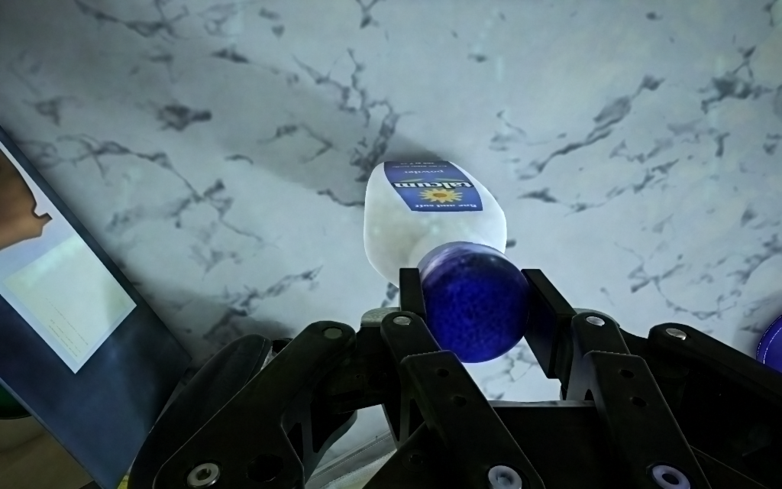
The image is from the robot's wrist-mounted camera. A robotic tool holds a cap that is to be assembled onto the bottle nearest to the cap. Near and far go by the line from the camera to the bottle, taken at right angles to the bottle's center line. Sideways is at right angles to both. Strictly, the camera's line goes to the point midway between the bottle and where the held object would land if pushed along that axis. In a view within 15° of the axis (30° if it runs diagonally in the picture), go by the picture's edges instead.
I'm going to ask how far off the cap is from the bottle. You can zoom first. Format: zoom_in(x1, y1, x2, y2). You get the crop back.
zoom_in(370, 200, 570, 400)
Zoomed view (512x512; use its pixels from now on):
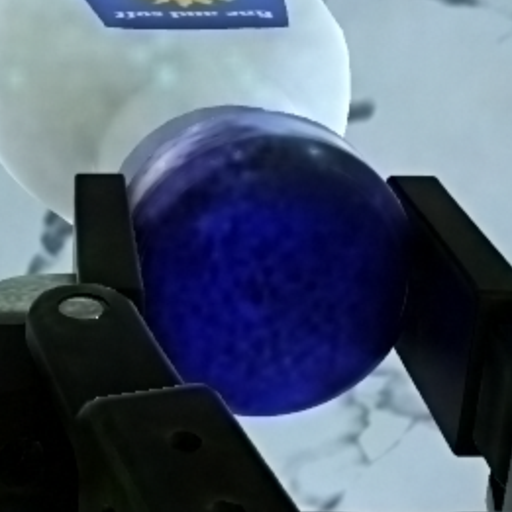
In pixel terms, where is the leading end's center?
(249, 243)
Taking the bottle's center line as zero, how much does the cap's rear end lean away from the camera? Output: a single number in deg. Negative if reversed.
-8
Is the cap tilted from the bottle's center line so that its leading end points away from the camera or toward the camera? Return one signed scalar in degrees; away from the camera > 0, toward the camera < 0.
+8
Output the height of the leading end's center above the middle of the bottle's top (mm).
16.3 mm
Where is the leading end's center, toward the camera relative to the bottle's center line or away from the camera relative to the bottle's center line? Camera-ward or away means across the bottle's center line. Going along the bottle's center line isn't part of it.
toward
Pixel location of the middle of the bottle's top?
(220, 211)
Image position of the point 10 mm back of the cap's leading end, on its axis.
(263, 270)
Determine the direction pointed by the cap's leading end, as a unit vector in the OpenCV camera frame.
[-0.02, -0.26, 0.97]
